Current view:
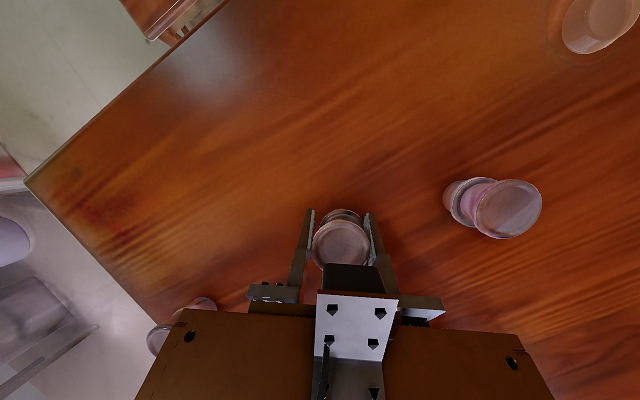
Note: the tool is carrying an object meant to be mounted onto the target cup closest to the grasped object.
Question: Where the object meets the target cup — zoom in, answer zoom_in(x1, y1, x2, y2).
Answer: zoom_in(300, 180, 410, 290)
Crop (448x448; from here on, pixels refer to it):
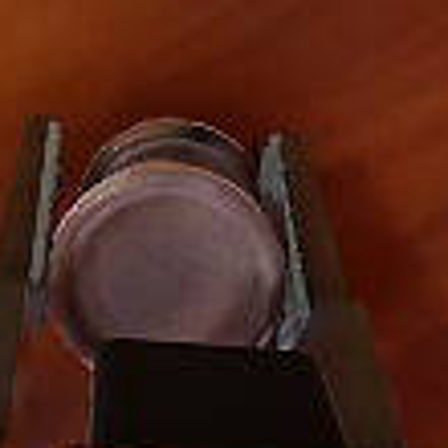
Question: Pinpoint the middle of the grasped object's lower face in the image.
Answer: (157, 230)
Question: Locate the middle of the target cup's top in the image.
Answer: (172, 219)
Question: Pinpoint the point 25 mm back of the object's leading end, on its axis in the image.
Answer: (166, 285)
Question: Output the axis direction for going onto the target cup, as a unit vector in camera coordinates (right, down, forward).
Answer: [0.05, -0.23, 0.97]
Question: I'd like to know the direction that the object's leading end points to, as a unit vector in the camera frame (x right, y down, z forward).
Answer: [0.04, -0.18, 0.98]
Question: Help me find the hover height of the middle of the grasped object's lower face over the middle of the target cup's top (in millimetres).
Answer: 5 mm
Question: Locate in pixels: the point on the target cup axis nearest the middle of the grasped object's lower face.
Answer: (174, 229)
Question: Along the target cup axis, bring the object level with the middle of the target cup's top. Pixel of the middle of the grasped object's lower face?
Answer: (156, 219)
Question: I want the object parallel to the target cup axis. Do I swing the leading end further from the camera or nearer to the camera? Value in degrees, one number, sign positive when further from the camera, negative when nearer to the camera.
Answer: -2.9
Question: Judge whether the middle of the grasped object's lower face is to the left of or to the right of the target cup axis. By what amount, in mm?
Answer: left, 3 mm
